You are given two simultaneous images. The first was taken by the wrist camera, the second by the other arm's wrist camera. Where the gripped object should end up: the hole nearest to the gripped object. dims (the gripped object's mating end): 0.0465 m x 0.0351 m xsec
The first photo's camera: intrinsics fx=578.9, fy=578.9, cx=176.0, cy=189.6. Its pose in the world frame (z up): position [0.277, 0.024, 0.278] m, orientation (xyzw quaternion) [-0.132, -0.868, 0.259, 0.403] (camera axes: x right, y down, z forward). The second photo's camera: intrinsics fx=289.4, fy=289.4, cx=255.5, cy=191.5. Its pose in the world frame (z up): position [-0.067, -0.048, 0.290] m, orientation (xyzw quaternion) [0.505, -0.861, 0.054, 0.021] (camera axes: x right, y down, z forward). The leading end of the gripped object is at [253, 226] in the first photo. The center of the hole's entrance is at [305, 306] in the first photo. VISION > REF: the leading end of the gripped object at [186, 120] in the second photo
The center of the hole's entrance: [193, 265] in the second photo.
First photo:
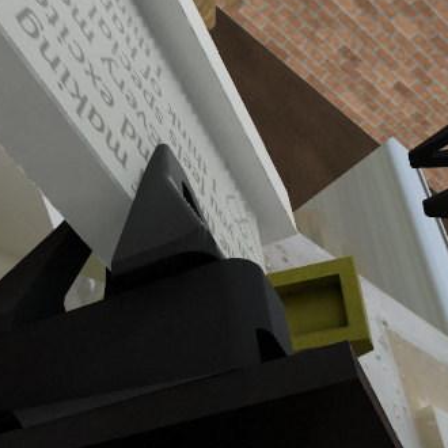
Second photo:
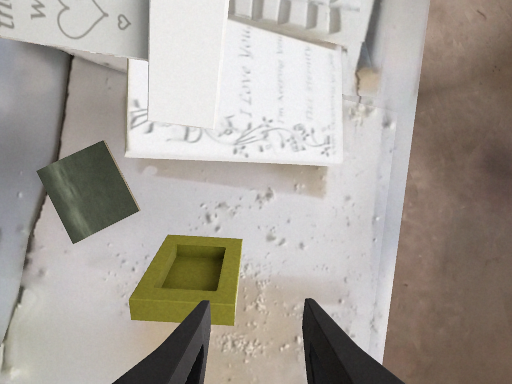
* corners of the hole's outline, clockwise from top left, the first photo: [267, 288], [339, 273], [348, 326], [272, 339]
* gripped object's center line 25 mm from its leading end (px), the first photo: [237, 197]
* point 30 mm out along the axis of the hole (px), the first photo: [293, 284]
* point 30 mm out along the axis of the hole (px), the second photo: [192, 228]
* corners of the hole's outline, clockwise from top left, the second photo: [175, 244], [226, 247], [216, 291], [153, 287]
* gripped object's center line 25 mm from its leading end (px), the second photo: [189, 76]
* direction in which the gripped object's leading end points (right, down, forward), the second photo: [-0.15, 0.93, 0.34]
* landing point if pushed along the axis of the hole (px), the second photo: [190, 263]
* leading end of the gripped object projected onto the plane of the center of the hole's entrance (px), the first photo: [303, 310]
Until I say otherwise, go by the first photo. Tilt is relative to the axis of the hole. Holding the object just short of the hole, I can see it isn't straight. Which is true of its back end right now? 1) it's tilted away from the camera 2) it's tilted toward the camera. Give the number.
1
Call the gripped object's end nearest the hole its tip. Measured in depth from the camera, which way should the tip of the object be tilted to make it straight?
Away from the camera
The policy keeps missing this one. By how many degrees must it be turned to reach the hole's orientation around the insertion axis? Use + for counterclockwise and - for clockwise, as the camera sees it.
-6°
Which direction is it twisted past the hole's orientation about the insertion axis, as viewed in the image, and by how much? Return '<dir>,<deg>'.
counterclockwise,6
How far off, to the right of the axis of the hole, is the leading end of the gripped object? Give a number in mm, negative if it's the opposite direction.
-3
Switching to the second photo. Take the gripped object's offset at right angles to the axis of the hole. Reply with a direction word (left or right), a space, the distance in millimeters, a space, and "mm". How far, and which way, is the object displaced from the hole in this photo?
left 2 mm
